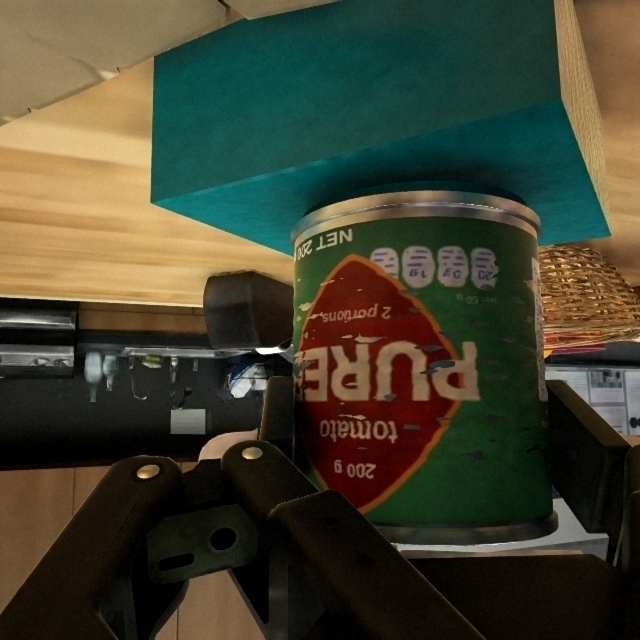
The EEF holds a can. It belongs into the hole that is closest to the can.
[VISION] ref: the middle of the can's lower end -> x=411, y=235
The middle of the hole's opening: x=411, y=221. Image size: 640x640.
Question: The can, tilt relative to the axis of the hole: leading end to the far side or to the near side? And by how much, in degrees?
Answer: Far side, 1°

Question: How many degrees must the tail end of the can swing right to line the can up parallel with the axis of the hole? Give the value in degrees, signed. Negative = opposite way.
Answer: 1

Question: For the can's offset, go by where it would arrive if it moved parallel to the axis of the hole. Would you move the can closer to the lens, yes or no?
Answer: No
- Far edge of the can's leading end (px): x=412, y=265
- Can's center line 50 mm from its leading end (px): x=415, y=417
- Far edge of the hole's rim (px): x=412, y=249
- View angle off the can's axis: 73°
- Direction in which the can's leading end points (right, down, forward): [0.01, -0.99, 0.16]

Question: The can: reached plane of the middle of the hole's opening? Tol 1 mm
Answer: No
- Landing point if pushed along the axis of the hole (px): x=410, y=201
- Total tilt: 2°
